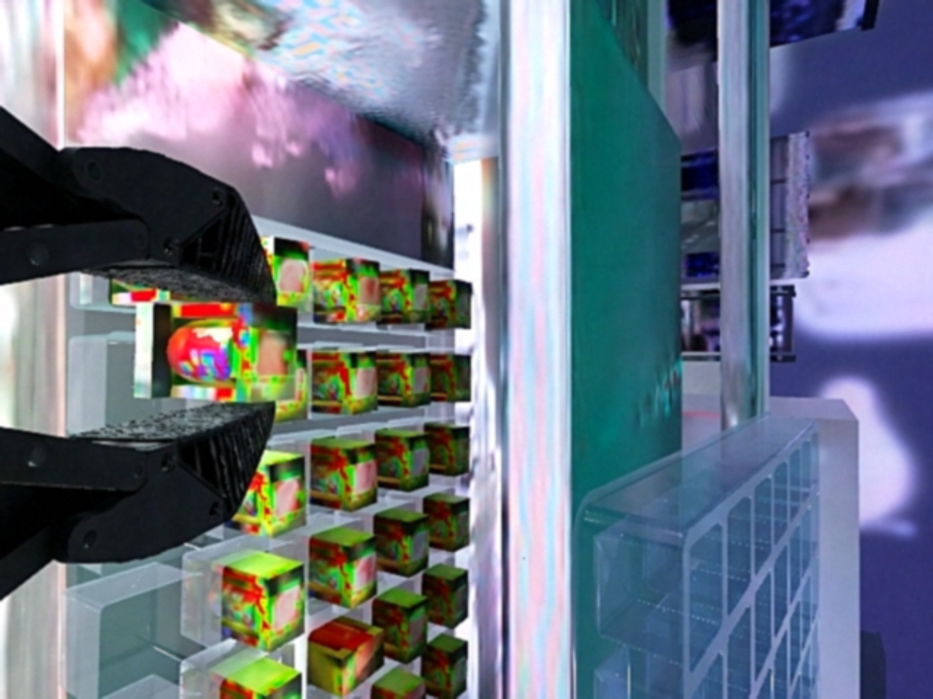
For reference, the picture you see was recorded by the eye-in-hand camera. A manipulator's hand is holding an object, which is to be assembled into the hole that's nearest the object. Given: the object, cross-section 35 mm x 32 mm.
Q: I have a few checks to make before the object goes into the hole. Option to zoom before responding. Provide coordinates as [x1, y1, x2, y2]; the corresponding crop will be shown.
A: [0, 220, 320, 540]
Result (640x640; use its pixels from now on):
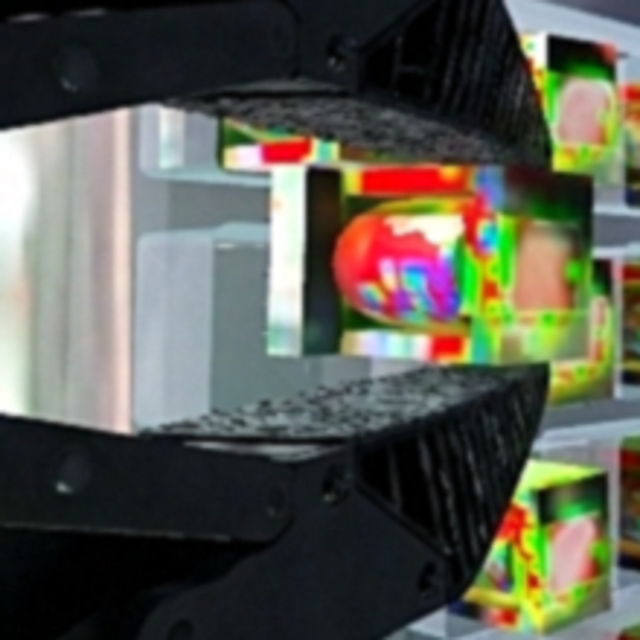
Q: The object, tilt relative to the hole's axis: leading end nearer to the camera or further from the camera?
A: nearer
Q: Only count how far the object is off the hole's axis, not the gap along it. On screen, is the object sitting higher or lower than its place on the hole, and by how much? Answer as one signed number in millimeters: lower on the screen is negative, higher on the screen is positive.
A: +13 mm
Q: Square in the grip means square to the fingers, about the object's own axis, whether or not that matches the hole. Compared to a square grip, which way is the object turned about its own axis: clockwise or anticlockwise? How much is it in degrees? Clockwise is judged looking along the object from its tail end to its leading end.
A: 1 degree clockwise
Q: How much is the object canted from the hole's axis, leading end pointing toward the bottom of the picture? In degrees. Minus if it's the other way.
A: 0
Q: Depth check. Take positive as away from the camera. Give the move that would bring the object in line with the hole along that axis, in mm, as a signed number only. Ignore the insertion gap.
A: +2
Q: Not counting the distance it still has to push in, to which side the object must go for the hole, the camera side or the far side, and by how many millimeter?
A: To the far side, 2 mm.
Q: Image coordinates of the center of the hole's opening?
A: (322, 331)
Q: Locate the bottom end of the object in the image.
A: (345, 262)
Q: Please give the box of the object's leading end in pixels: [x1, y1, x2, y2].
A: [262, 186, 418, 334]
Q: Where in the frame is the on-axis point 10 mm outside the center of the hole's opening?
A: (353, 333)
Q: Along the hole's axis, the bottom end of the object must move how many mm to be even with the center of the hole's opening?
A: 10 mm
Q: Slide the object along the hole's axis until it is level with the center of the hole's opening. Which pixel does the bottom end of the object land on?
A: (314, 262)
